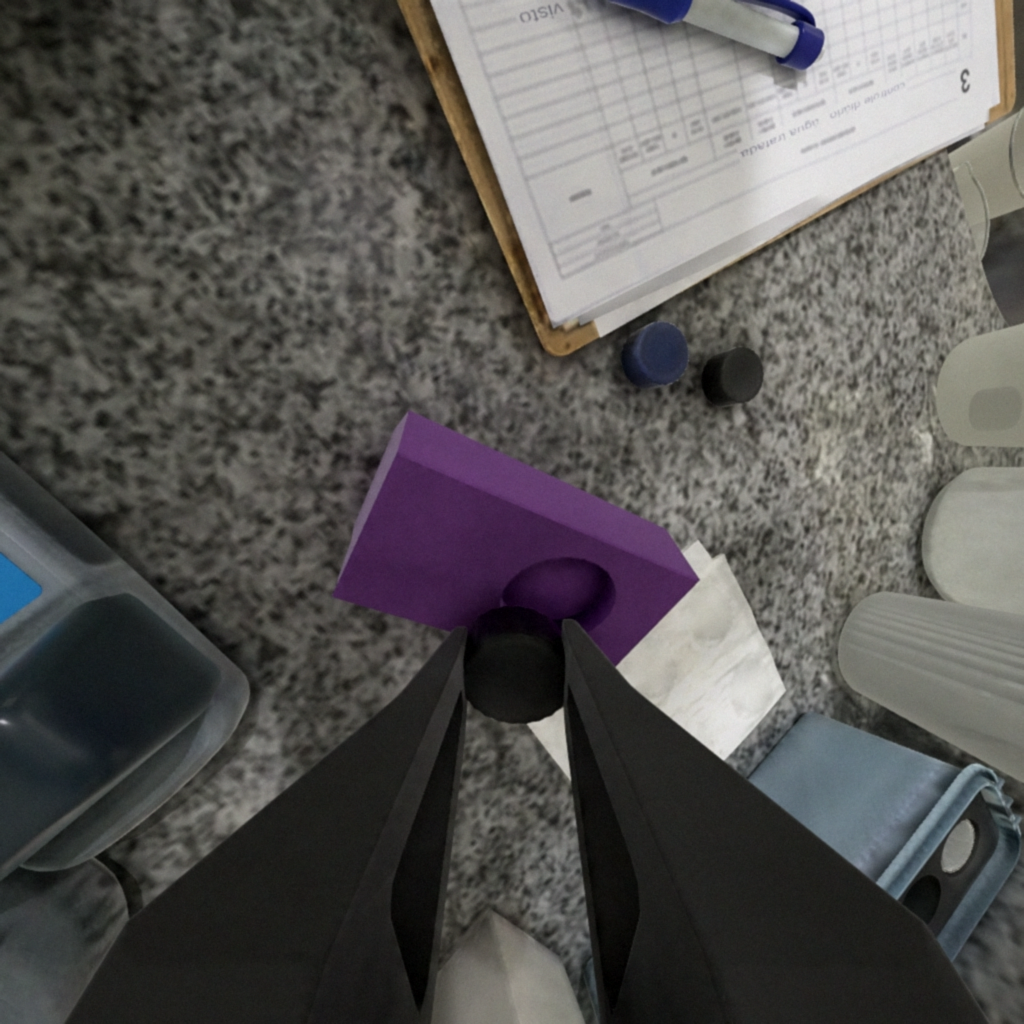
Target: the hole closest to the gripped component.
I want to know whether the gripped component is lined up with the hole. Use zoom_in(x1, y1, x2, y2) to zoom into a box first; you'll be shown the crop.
zoom_in(360, 440, 700, 780)
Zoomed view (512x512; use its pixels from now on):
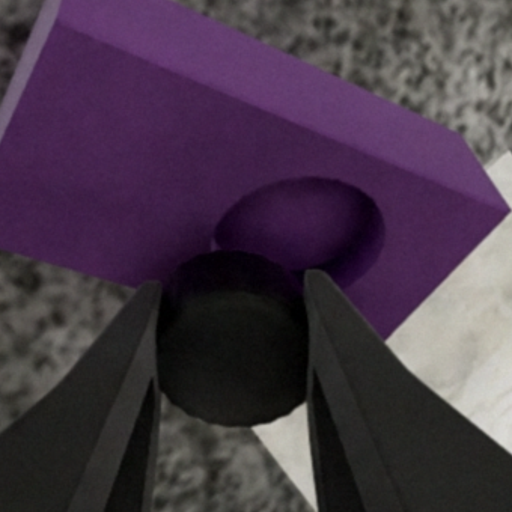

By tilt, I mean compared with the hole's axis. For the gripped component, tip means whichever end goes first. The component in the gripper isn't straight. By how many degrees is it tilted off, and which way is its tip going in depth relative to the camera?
14.2°, tip away from the camera

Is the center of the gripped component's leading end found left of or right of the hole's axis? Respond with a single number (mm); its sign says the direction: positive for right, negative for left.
-13.7

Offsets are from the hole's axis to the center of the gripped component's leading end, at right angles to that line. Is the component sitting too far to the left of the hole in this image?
Yes

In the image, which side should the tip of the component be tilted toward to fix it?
Left

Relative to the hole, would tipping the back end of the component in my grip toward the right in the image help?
Yes

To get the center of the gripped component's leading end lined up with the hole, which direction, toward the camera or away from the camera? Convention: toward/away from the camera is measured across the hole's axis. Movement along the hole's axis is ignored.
toward

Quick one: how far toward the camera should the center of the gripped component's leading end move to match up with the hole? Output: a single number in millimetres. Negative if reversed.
5.5

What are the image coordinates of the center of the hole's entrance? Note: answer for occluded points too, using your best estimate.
(299, 243)

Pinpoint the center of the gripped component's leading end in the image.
(232, 313)

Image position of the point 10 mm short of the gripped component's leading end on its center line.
(232, 352)

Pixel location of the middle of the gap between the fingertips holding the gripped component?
(232, 306)

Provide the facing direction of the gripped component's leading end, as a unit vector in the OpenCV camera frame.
[0.00, -0.34, 0.94]

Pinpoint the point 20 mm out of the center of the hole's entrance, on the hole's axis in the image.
(323, 337)

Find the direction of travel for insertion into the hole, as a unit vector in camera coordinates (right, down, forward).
[-0.10, -0.54, 0.83]

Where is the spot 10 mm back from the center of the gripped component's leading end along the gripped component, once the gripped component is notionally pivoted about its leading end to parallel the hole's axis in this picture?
(238, 363)

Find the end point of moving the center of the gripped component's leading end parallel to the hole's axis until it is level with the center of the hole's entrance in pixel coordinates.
(228, 279)
